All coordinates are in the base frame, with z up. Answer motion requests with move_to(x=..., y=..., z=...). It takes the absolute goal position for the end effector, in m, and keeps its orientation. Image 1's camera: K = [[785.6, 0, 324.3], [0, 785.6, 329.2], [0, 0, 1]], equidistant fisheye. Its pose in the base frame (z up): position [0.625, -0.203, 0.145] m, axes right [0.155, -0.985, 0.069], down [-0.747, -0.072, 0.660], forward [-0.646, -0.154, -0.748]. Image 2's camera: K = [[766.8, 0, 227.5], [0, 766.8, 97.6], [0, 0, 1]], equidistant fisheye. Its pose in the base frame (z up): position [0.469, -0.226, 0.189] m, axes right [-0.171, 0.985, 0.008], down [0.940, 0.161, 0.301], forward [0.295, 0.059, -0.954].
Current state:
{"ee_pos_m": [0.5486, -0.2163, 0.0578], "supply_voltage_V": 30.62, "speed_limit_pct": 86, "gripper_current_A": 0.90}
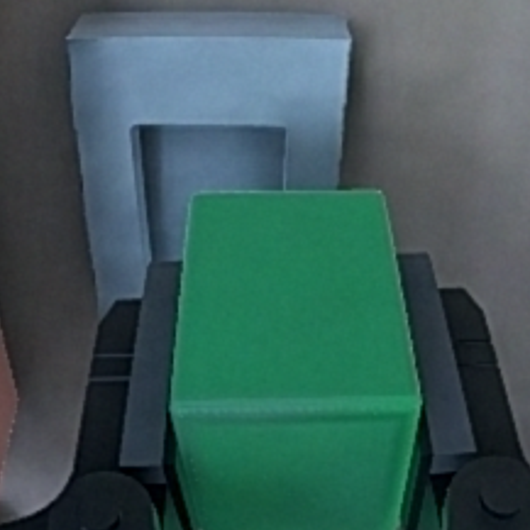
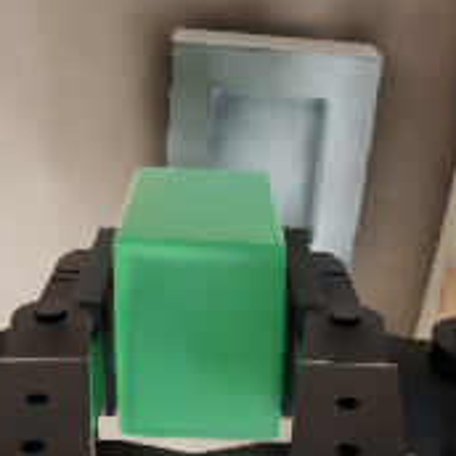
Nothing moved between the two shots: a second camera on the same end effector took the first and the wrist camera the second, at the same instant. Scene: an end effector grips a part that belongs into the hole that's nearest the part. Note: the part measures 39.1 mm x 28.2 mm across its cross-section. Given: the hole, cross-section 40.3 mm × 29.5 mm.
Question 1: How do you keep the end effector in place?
move_to(x=0.5486, y=-0.2163, z=0.0578)
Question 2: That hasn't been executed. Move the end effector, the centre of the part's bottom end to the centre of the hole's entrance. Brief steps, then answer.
Now at [0.5486, -0.2163, 0.0578]
Move by [-0.0086, 0.0135, -0.0313]
x: 0.5486 - 0.0086 = 0.5400
y: -0.2163 + 0.0135 = -0.2028
z: 0.0578 - 0.0313 = 0.0265
=> move_to(x=0.5400, y=-0.2028, z=0.0265)
